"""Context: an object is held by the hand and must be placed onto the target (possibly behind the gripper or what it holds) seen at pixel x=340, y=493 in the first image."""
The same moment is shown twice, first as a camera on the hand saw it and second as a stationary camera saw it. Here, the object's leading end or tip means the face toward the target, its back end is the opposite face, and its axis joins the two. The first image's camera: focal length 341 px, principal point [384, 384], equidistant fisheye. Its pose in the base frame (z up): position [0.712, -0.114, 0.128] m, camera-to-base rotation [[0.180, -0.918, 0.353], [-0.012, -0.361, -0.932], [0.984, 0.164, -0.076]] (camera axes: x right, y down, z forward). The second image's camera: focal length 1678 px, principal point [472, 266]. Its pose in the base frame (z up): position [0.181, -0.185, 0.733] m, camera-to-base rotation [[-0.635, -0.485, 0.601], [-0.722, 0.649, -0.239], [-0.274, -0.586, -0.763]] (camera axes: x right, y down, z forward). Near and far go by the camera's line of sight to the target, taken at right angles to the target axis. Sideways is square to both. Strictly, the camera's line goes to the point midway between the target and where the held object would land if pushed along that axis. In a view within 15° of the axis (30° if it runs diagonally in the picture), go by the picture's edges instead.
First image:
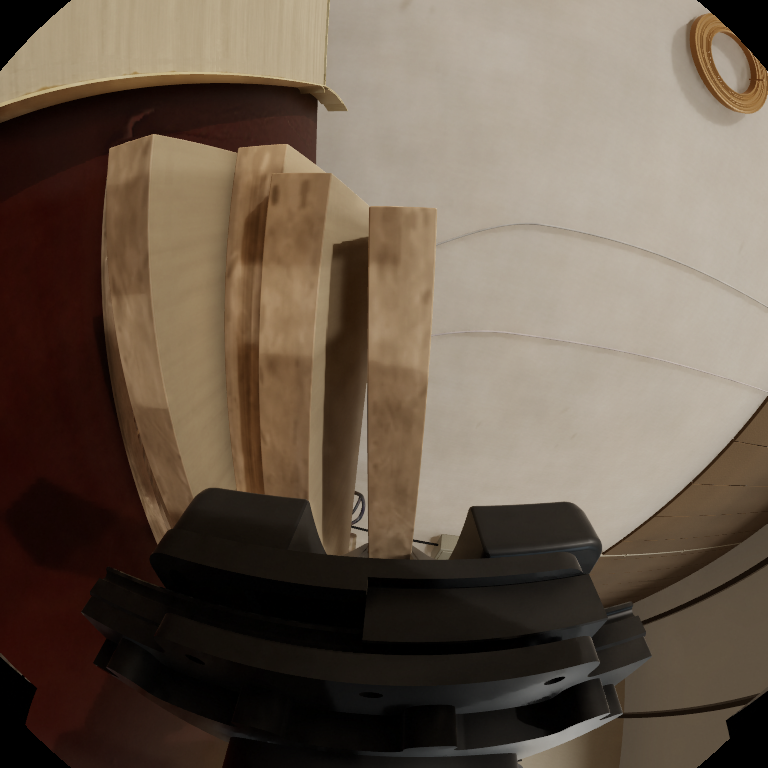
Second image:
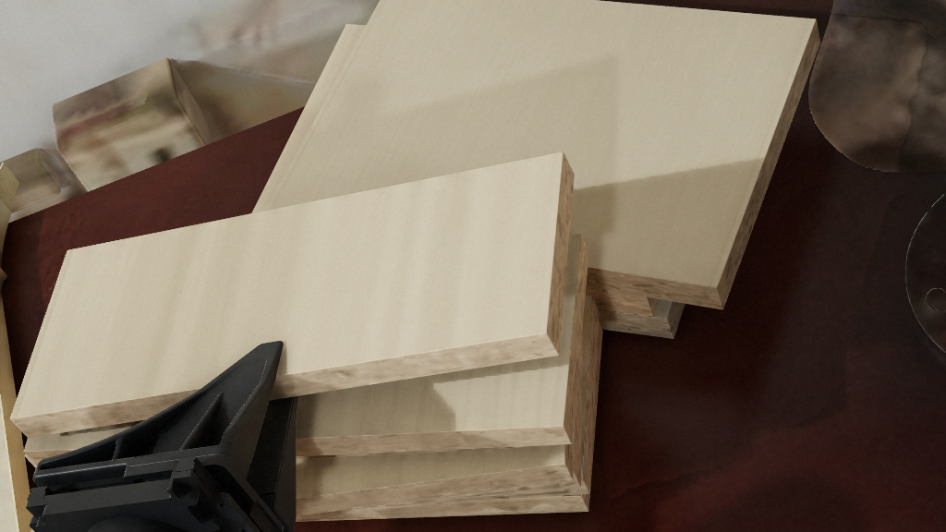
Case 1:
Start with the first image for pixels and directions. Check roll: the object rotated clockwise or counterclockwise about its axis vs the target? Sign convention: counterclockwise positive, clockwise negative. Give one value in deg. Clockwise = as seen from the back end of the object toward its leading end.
2.1
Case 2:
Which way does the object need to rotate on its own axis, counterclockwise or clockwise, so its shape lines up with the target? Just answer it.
Clockwise
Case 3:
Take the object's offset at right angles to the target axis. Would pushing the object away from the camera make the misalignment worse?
Yes
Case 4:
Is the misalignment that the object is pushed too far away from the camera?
Yes
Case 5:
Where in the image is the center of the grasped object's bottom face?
[378, 499]
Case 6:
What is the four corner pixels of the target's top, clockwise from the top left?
[332, 170], [387, 220], [346, 570], [315, 679]
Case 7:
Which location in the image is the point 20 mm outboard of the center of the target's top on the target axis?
[377, 500]
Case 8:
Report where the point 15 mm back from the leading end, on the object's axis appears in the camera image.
[405, 501]
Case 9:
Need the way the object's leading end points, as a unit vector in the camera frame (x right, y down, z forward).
[-1.00, -0.04, 0.05]
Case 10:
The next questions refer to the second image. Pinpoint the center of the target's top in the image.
[299, 343]
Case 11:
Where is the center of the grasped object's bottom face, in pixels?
[297, 308]
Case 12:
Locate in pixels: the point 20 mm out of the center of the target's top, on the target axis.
[285, 320]
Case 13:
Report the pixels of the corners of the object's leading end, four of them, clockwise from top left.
[83, 269], [574, 174], [559, 355], [28, 438]
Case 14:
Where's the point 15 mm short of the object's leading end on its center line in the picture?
[283, 289]
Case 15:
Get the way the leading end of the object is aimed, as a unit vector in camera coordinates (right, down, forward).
[0.36, 0.63, 0.69]
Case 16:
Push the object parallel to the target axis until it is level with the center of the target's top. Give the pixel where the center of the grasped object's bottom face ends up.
[311, 331]
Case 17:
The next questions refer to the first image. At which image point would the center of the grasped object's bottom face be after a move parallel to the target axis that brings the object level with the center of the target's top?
[342, 493]
